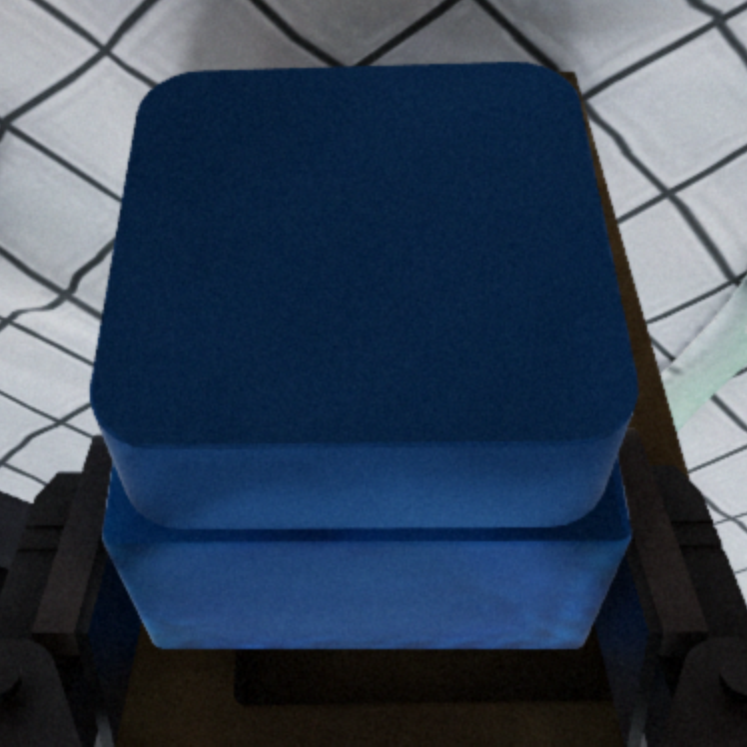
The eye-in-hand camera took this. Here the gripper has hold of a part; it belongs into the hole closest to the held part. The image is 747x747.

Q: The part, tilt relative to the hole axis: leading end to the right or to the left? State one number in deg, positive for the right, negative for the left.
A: 1

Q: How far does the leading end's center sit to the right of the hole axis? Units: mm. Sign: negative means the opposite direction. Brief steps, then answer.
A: Leading end at (363, 454), hole at (432, 505)
Gap along the axis ≈ 18.4 mm
Pushed straight in, it lands at (361, 509)
Its miss has a component of 71.0 px to the left
Scale that way ≈ 5.69 px/mm
Offset = 71.0 / 5.69 = 12.5 mm
Answer: -12.5

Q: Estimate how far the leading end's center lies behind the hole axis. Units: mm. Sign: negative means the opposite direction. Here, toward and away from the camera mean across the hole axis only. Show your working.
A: Leading end at (363, 454), hole at (432, 505)
Gap along the axis ≈ 18.4 mm
Pushed straight in, it lands at (361, 509)
Its miss has a component of 11.1 px toward the viewer
Scale that way ≈ 5.07 px/mm
Offset = 11.1 / 5.07 = 2.2 mm
Answer: -2.2

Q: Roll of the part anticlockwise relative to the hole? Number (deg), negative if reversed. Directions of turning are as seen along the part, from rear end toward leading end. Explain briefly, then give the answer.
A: Across its leading end, its midline runs from (171, 455) to (559, 452)
Matched to the hole, that would run from (170, 460) to (558, 447)
So it's rolled about 2° clockwise
Answer: -2

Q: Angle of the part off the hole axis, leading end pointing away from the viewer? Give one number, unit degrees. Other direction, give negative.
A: 3

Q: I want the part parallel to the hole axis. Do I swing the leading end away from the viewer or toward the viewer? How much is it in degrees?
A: 3° toward

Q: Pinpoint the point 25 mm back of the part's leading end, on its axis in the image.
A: (361, 371)

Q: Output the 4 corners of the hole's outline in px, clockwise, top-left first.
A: (246, 354), (590, 348), (671, 699), (233, 706)

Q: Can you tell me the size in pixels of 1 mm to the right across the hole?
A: 5.7

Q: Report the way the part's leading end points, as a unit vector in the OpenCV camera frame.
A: [0.05, 0.62, 0.78]

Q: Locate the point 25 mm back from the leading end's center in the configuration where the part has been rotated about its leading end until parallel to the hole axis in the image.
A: (366, 363)
